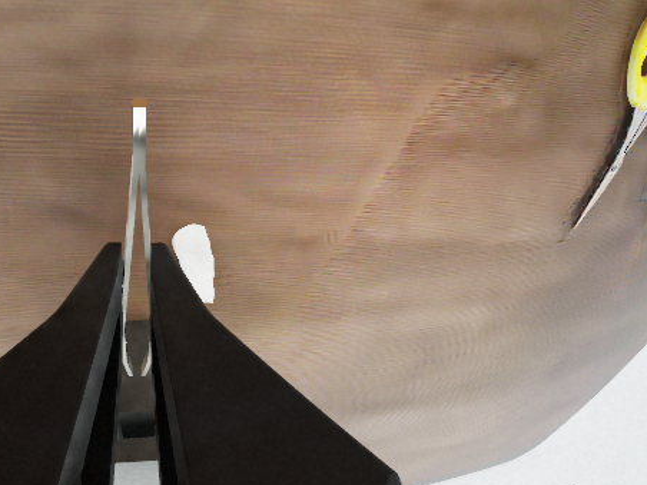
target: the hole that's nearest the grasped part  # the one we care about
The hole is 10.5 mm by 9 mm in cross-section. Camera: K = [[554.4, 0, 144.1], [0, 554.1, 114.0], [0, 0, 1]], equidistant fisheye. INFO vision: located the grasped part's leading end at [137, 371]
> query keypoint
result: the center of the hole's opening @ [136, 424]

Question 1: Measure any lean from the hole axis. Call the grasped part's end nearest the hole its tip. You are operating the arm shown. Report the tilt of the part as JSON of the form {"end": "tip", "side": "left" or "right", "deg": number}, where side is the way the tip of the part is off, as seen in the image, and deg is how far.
{"end": "tip", "side": "left", "deg": 3}

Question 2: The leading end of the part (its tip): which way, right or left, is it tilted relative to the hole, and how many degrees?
Left, 3°

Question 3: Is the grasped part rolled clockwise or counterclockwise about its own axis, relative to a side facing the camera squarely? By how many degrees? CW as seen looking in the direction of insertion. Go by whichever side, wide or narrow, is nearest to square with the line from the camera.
1 degree counterclockwise

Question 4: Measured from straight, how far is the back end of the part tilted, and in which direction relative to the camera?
2°, toward the camera

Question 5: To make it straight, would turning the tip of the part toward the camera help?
Yes

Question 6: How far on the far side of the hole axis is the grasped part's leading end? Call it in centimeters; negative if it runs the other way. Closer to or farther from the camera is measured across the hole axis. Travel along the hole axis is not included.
0.1

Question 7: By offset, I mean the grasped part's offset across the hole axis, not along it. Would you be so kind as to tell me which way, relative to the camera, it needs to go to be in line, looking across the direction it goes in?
Toward the camera

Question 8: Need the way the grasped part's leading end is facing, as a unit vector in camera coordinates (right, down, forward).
[-0.01, 0.83, 0.56]

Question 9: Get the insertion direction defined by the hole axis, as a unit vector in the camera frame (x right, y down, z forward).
[0.04, 0.84, 0.55]

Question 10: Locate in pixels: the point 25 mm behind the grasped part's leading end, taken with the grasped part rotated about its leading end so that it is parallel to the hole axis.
[131, 316]
